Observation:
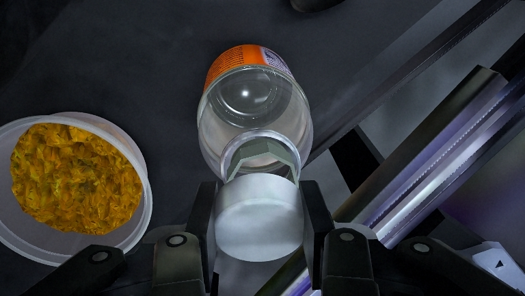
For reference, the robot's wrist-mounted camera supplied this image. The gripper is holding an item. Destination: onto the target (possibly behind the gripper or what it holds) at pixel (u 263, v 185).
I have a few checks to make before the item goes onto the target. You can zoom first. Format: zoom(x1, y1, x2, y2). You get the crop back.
zoom(180, 100, 330, 250)
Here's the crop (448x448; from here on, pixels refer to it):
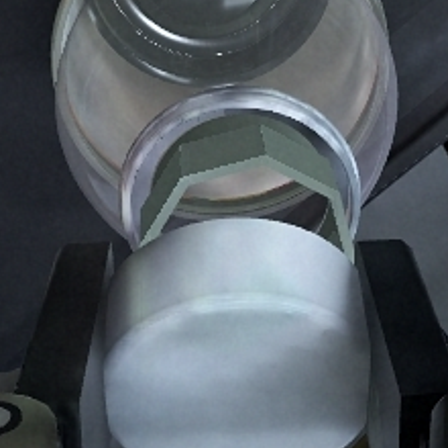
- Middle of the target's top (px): [249, 254]
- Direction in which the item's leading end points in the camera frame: [-0.05, -0.63, 0.77]
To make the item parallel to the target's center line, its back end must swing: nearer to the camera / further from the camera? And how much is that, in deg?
Nearer, 15 deg
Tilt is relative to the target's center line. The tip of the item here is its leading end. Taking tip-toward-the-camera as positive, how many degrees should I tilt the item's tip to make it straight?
-15 degrees
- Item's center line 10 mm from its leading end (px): [238, 377]
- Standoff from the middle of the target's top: 8 mm
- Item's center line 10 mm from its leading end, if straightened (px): [239, 361]
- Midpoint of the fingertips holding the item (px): [236, 310]
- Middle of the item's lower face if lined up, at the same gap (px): [253, 284]
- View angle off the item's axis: 48 deg
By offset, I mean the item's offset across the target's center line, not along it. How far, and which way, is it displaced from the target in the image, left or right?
3 mm left
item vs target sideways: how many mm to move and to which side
3 mm, right
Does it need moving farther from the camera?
No.
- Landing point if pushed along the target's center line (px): [231, 285]
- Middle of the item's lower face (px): [234, 316]
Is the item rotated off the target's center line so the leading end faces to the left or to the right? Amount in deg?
Right, 2 deg
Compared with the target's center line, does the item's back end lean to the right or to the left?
Left
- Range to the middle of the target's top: 15.9 cm
